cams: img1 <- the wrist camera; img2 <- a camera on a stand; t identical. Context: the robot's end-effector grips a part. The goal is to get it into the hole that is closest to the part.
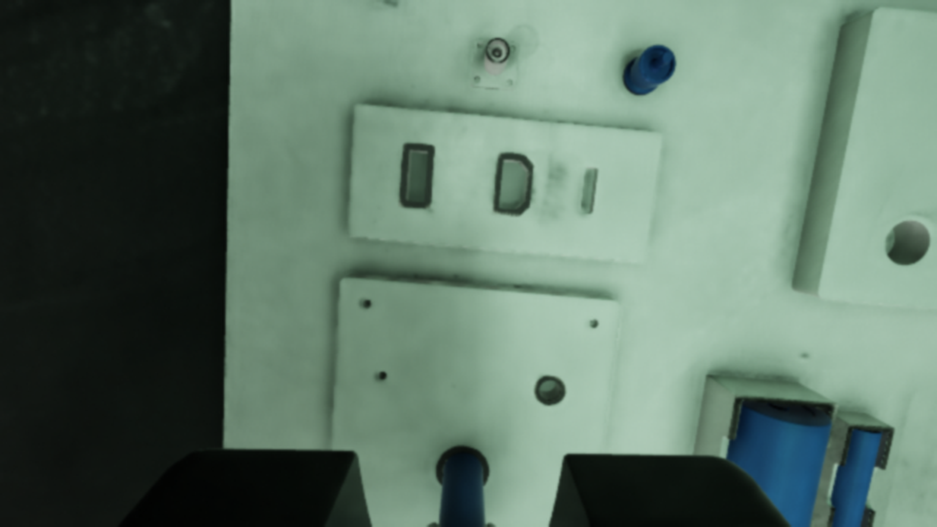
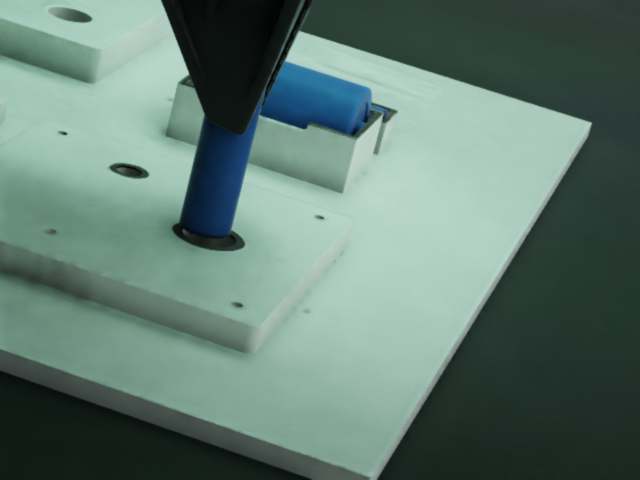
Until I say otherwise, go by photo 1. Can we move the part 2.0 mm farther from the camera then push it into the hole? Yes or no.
Yes. It's already straight, so go ahead.
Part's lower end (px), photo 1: (463, 469)
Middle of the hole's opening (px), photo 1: (462, 471)
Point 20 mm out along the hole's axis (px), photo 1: (462, 504)
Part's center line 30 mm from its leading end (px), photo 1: (462, 522)
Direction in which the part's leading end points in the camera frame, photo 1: [0.00, -0.13, 0.99]
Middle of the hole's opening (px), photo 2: (209, 235)
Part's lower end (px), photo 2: (204, 228)
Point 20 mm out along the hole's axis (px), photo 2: (223, 175)
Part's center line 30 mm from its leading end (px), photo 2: (226, 137)
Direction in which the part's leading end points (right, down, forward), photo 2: [-0.24, 0.91, 0.35]
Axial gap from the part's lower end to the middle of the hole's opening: 1.7 mm
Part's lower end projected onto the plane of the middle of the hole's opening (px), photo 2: (203, 233)
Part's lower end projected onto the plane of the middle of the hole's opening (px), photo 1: (463, 466)
